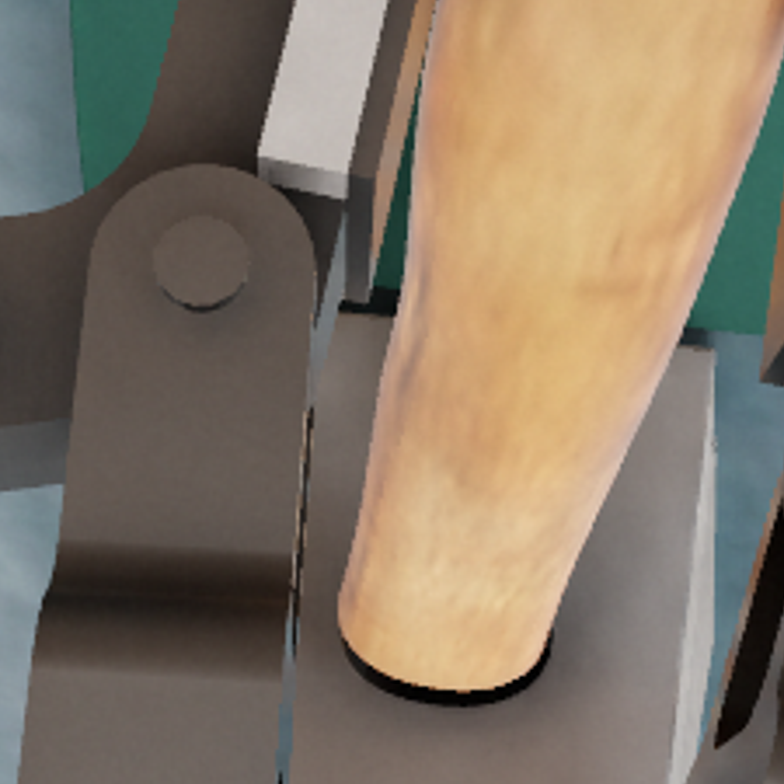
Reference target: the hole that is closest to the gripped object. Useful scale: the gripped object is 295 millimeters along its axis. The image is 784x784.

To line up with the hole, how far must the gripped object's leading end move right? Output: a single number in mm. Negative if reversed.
0.0

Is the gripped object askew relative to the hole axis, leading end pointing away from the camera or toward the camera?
Away

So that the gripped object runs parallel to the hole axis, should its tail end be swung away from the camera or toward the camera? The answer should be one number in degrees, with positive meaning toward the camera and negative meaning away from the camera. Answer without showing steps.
-5

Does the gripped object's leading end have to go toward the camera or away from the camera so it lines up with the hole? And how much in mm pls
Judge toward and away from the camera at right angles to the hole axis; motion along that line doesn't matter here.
0.1 mm toward
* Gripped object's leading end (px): [442, 619]
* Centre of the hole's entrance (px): [446, 630]
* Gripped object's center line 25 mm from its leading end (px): [455, 566]
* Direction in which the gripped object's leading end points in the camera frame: [-0.08, 0.41, 0.91]
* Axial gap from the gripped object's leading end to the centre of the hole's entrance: 5.0 mm
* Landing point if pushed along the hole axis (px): [445, 629]
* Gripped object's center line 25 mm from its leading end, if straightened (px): [423, 560]
